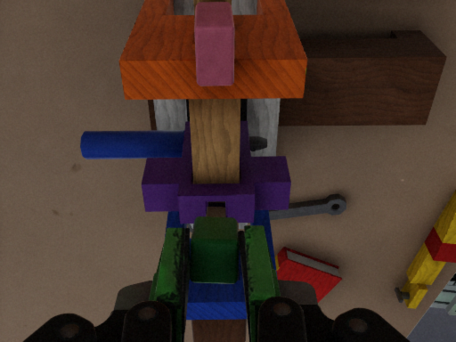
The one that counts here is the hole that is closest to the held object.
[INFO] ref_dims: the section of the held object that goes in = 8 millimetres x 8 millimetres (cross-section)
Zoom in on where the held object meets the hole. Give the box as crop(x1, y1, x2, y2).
crop(140, 150, 280, 290)
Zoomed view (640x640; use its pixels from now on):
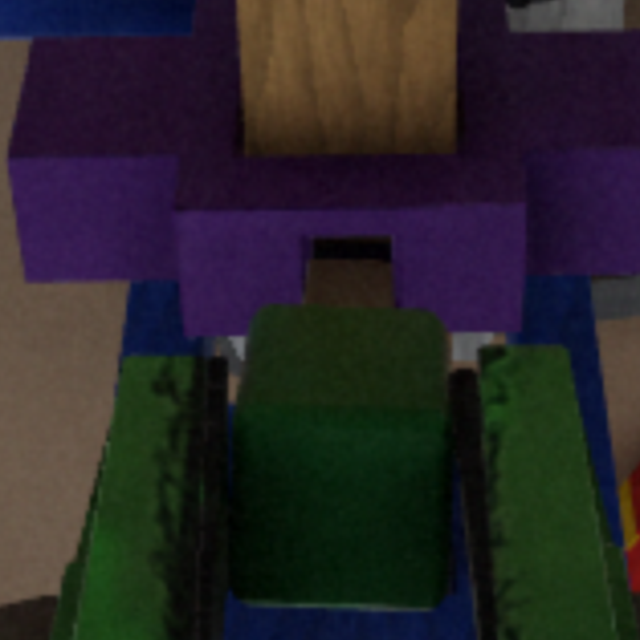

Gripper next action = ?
Tilt the held object's tail end 24° away from the camera, pivoting on its leading end. Roll it 3° counterclockwise, as seen from its tail end. Shift the held object 10.5 mm away from the camera. Then guide it straight in.

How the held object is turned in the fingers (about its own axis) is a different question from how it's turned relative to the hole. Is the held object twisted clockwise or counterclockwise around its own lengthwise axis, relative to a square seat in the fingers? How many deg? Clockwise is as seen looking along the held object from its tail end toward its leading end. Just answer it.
2° clockwise

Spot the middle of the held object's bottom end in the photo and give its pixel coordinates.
(349, 284)

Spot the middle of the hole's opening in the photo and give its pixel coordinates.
(351, 273)

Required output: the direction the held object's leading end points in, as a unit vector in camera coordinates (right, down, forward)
[-0.01, -0.23, 0.97]

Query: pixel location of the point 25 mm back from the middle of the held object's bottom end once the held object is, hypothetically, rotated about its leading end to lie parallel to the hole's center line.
(348, 480)
